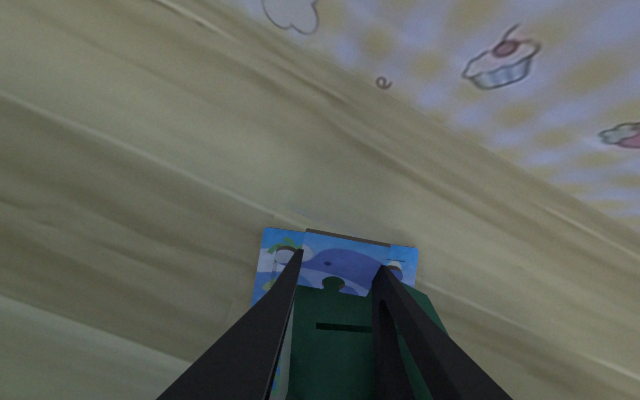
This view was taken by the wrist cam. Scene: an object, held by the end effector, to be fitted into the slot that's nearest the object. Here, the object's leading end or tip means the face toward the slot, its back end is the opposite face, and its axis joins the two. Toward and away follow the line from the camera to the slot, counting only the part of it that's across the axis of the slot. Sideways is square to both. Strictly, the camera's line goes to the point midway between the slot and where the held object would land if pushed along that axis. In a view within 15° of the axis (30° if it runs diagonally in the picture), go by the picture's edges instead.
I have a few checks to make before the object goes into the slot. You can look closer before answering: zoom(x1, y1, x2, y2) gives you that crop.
zoom(70, 30, 440, 400)
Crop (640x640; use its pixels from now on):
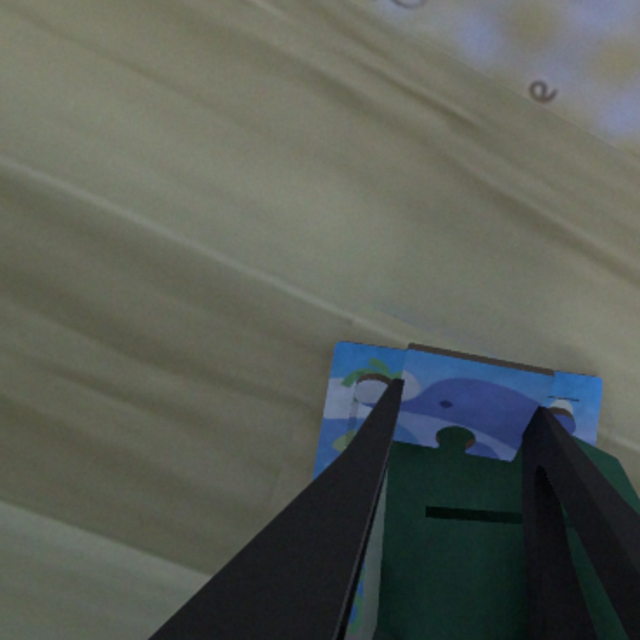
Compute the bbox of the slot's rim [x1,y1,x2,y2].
[425, 505, 626, 531]
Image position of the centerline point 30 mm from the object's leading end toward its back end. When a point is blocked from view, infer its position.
[473, 384]
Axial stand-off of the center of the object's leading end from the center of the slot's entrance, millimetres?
11.0 mm
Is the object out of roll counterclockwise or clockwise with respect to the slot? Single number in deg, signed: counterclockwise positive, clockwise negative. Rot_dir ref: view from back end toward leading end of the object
-6
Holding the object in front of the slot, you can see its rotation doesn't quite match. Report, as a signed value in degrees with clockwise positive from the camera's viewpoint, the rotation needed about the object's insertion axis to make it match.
-6 degrees
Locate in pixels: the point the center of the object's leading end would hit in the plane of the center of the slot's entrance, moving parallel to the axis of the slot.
[443, 467]
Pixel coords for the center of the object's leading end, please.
[451, 446]
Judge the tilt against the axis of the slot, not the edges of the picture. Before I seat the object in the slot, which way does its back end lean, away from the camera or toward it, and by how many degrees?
Toward the camera, by 4 degrees.
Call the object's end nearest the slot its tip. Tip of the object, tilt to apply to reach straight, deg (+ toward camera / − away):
4°
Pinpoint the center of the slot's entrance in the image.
[528, 519]
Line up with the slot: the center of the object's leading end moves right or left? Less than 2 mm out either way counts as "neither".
right
